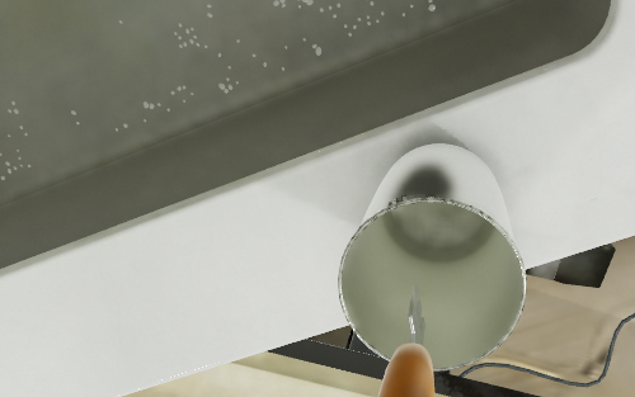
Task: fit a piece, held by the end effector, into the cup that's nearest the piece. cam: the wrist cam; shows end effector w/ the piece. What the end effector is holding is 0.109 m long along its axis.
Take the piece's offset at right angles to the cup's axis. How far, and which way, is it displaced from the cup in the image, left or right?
3.5 mm left
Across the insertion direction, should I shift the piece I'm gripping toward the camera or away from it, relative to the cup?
I should shift it away from the camera.
